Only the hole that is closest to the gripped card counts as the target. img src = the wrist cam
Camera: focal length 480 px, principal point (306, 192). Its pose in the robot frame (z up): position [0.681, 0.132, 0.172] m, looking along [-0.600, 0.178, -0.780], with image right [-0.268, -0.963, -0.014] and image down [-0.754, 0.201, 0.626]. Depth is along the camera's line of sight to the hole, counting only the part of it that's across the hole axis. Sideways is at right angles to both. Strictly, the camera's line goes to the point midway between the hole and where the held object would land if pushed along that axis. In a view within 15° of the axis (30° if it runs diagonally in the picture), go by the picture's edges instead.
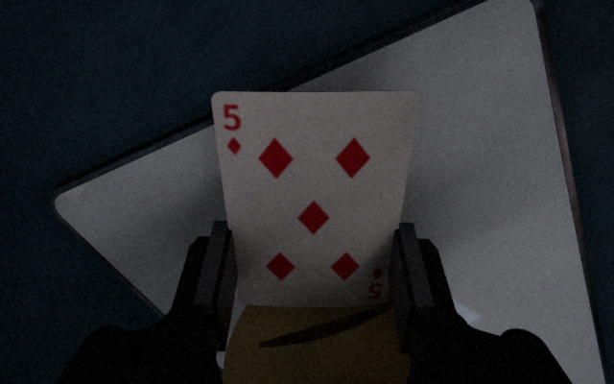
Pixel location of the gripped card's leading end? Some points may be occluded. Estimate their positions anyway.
(312, 305)
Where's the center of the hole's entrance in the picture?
(326, 329)
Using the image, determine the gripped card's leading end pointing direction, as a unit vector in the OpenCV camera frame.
[0.00, 0.79, 0.61]
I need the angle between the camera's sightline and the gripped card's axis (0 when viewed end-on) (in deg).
39
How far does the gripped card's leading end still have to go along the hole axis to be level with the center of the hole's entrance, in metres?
0.0135 m
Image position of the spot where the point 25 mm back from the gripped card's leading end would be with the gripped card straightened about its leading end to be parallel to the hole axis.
(280, 263)
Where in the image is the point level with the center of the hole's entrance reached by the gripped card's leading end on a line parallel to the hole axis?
(327, 325)
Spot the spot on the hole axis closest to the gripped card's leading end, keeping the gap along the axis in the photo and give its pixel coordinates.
(311, 309)
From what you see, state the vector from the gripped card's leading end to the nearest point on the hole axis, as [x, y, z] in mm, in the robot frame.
[-0.1, 0.5, 1.7]
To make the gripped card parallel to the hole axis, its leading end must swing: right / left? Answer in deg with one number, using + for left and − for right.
-23
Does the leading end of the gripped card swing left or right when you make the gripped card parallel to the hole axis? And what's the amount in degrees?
23° right
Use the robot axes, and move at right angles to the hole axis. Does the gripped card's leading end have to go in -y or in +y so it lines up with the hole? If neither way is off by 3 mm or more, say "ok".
ok
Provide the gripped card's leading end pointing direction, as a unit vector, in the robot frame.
[-0.96, 0.27, 0.02]
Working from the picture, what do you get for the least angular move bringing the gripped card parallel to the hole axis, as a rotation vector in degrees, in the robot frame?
[0, -1, 26]
